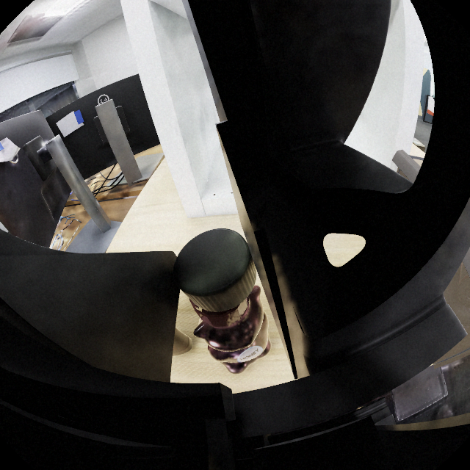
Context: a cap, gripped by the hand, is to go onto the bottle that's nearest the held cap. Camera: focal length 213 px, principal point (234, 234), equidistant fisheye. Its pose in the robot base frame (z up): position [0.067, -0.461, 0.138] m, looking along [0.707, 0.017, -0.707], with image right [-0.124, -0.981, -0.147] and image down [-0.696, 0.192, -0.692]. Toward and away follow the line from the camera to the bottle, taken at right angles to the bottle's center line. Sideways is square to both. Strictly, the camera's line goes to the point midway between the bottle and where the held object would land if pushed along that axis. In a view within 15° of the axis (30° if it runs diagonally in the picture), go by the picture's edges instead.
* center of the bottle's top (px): (216, 291)
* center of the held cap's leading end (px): (220, 277)
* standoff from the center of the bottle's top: 0.0142 m
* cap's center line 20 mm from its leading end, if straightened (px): (212, 253)
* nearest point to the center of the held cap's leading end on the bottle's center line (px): (210, 278)
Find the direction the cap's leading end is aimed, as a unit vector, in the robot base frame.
[0.09, -0.11, -0.99]
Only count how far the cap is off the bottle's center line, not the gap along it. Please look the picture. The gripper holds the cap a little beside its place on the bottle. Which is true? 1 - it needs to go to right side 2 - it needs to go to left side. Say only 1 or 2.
2
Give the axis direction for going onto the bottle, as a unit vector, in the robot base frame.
[0.00, 0.00, -1.00]
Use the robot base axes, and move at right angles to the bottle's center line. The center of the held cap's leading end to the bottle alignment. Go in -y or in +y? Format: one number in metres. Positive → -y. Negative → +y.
-0.0056
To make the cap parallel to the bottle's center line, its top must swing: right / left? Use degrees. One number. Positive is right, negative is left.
8
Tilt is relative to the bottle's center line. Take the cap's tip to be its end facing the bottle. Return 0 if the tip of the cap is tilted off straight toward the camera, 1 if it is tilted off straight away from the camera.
1
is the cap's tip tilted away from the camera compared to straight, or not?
yes
